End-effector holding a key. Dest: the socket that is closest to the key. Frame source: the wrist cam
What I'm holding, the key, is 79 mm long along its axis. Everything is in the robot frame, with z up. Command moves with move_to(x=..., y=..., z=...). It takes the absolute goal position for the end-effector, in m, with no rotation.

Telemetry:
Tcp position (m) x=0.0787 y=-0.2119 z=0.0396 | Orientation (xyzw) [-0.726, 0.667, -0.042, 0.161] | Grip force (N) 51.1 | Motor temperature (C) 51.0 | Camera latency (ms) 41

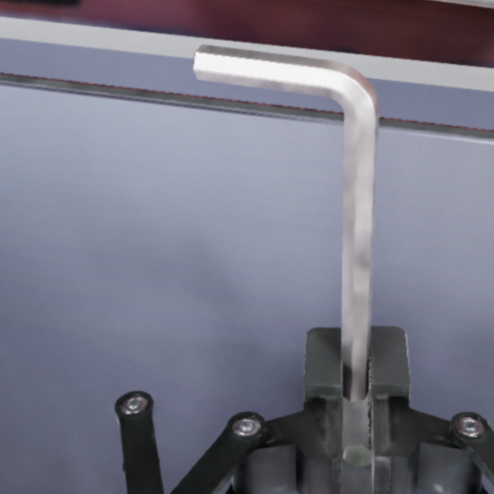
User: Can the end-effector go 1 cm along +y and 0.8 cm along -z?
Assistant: move_to(x=0.0787, y=-0.2019, z=0.0316)
